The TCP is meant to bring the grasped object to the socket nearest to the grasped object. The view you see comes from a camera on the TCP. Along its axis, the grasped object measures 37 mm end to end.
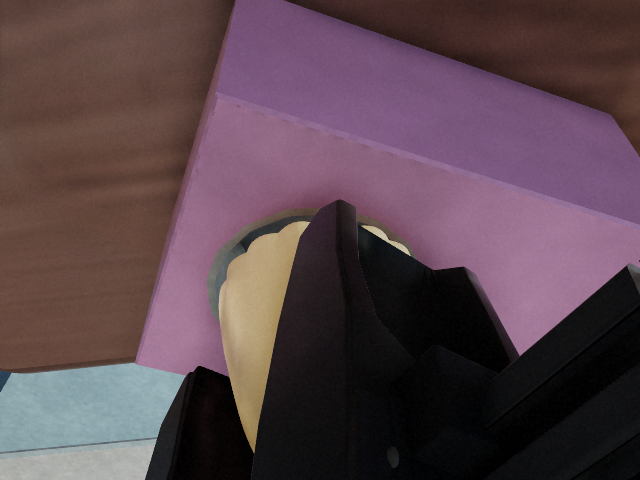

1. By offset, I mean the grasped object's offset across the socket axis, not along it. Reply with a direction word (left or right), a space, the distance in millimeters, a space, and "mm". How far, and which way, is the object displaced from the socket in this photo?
right 0.7 mm
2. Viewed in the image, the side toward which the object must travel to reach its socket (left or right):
Left
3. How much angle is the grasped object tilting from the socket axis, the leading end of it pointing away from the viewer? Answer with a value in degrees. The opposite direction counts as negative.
-2.8
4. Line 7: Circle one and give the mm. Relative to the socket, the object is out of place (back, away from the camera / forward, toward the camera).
Forward, toward the camera, 2.8 mm
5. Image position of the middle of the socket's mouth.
(316, 296)
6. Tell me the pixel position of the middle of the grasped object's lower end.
(320, 293)
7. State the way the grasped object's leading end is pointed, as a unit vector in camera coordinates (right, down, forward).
[-0.08, -0.65, 0.75]
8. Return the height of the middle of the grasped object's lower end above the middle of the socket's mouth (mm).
2.5 mm
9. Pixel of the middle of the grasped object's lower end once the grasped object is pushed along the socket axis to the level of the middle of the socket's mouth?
(320, 283)
